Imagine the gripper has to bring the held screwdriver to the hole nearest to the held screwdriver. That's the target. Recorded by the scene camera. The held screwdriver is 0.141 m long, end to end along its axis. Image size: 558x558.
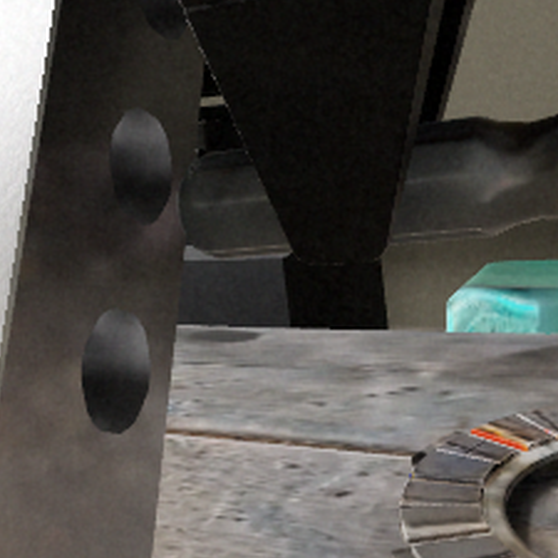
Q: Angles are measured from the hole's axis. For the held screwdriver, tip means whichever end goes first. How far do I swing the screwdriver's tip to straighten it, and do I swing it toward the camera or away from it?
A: 6°, away from the camera
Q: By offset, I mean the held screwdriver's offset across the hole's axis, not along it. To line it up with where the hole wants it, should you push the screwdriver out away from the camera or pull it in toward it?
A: Pull in
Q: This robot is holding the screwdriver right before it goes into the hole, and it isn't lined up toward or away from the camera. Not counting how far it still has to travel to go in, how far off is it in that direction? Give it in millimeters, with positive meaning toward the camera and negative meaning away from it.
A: -7.2 mm
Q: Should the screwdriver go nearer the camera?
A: Yes
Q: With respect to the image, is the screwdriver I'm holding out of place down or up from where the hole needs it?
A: down
